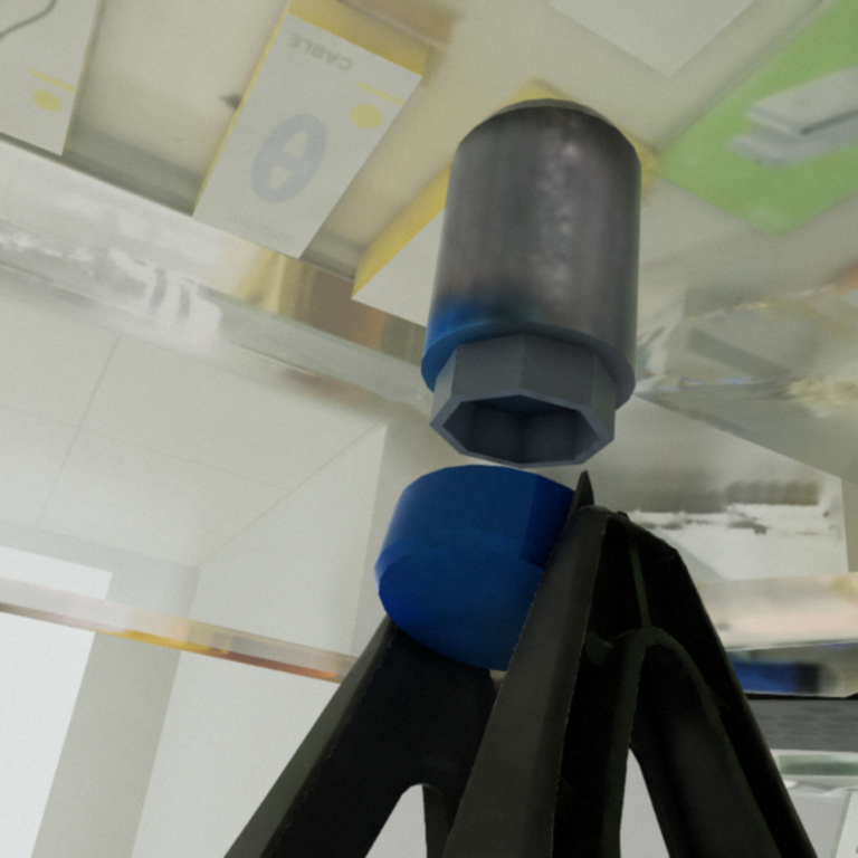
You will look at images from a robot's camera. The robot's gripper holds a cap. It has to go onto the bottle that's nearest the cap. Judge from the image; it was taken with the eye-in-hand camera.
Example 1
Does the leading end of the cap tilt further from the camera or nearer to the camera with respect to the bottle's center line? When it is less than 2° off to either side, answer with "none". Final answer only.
Further

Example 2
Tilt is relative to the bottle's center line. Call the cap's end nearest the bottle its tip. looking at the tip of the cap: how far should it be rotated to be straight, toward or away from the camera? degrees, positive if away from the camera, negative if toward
-16.1°
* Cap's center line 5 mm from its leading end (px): [496, 577]

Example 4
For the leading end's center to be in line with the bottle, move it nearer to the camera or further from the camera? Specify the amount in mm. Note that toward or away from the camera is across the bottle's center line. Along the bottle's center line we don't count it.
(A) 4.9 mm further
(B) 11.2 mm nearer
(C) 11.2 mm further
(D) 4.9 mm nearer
D

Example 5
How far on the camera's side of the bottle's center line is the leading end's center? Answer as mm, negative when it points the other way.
-4.9
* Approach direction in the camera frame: [0.12, -0.90, 0.43]
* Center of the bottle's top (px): [519, 433]
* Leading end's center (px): [504, 540]
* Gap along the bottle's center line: 11.2 mm

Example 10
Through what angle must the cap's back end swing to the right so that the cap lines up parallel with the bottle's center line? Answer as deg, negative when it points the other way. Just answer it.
6.3
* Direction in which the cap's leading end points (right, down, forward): [0.24, -0.72, 0.64]
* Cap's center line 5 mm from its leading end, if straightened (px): [500, 583]
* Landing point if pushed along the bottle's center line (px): [513, 450]
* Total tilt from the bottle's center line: 17.3°
